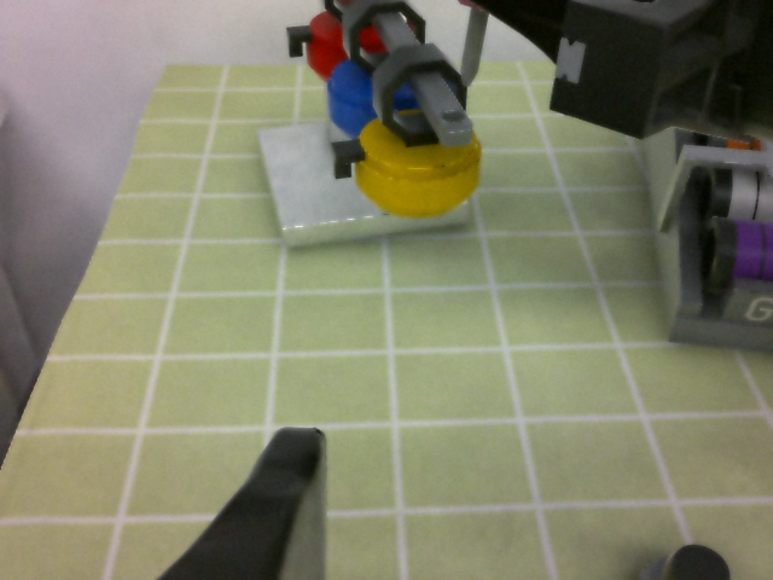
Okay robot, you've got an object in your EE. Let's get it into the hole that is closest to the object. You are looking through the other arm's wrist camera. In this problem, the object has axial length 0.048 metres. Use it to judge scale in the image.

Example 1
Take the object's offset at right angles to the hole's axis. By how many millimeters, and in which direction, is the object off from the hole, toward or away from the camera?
2.0 mm away from the camera

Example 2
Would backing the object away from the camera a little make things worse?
Yes

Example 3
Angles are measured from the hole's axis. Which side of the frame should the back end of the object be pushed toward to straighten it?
Left

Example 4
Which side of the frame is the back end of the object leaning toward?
Right

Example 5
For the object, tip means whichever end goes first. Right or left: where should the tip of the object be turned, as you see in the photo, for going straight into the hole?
right

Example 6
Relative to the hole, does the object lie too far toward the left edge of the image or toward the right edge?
It lies too far toward the right edge.

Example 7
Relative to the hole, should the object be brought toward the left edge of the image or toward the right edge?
It should be brought toward the left edge.

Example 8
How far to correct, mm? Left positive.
3.5 mm
